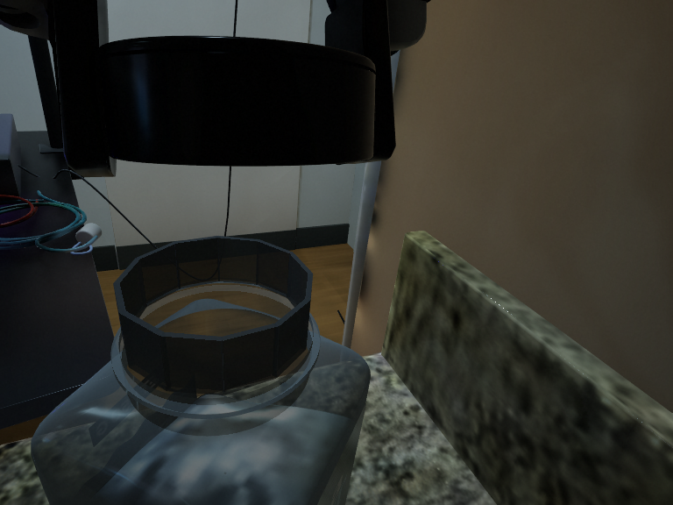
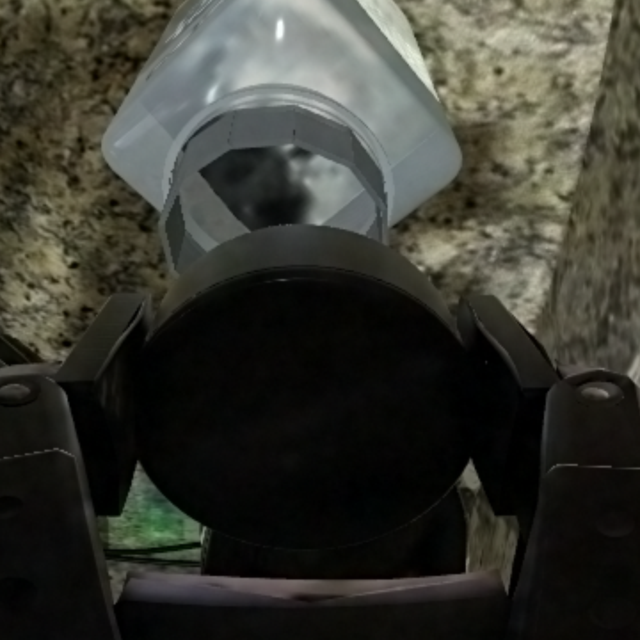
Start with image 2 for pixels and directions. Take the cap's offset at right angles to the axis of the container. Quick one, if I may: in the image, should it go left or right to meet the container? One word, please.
left
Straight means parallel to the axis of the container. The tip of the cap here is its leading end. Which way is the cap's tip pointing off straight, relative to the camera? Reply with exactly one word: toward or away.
away
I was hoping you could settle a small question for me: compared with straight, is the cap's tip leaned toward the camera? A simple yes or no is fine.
No
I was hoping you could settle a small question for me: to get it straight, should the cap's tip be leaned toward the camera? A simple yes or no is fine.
Yes
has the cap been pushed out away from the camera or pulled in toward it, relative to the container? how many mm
pushed out away from the camera, 3.2 mm
